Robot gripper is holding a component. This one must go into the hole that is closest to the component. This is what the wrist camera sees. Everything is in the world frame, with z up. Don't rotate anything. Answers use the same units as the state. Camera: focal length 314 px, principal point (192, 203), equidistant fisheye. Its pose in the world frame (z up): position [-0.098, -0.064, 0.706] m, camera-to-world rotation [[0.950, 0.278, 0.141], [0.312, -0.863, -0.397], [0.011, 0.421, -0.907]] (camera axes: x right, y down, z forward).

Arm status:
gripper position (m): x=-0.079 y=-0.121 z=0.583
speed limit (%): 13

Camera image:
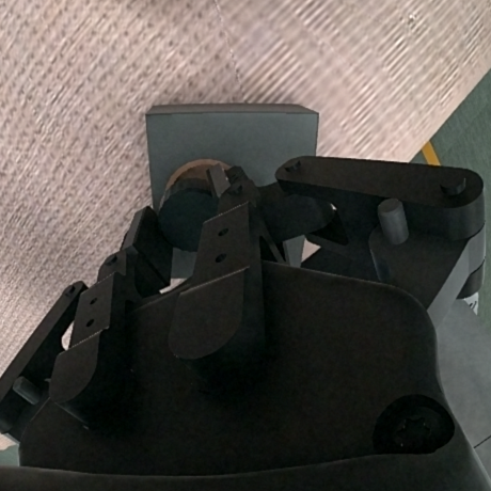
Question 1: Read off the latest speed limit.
13%
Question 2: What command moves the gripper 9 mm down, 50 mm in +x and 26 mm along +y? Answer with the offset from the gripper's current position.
x=0.050 y=0.026 z=-0.009
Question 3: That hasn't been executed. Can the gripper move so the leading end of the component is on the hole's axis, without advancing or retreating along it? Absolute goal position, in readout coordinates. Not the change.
x=-0.073 y=-0.119 z=0.583
